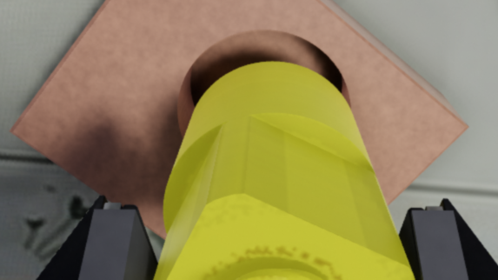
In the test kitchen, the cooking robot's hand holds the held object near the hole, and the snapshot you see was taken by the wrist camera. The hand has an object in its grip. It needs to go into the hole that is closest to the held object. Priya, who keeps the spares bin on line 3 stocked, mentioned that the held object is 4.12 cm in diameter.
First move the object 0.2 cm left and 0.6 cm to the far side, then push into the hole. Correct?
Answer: Not yet. That move goes the wrong way. Move the object 0.2 cm left and 0.6 cm to the near side. Then push it straight in.

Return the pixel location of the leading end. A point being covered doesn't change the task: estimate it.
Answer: [272, 142]

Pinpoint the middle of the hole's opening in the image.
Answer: [264, 114]

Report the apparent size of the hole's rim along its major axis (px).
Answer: 173 px

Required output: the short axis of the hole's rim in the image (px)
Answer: 161 px

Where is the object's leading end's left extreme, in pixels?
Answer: [188, 138]

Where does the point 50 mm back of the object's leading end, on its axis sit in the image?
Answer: [273, 265]

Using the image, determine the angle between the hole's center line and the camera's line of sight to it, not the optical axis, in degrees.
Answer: 21 degrees

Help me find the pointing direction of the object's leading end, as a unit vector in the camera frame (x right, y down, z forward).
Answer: [0.00, -0.32, 0.95]

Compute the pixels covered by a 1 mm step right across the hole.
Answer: 4.1

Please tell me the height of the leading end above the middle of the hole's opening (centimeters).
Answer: 0.3 cm

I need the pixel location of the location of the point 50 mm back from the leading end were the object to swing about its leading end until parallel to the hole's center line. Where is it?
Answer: [268, 267]

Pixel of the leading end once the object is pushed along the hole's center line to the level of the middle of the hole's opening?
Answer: [272, 137]
